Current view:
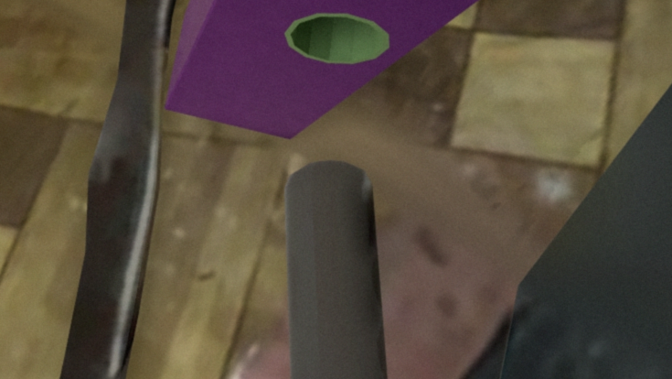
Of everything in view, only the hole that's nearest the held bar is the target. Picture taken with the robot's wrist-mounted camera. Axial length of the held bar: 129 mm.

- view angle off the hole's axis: 62°
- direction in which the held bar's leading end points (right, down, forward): [0.00, -0.96, 0.29]
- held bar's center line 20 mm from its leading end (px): (331, 252)
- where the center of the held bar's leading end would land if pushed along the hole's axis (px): (338, 63)
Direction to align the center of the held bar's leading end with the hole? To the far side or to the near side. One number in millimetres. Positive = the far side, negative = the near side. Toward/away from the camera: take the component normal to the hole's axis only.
-11
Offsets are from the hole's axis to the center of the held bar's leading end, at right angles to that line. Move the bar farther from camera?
No
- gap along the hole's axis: 25 mm
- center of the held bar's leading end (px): (327, 161)
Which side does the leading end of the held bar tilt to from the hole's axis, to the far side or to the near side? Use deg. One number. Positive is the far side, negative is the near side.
-4
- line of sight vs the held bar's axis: 78°
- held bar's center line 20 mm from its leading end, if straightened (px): (317, 250)
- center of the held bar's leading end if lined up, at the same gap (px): (324, 145)
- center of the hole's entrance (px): (336, 40)
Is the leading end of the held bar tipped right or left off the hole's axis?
left
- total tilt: 10°
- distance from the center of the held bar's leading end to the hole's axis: 11 mm
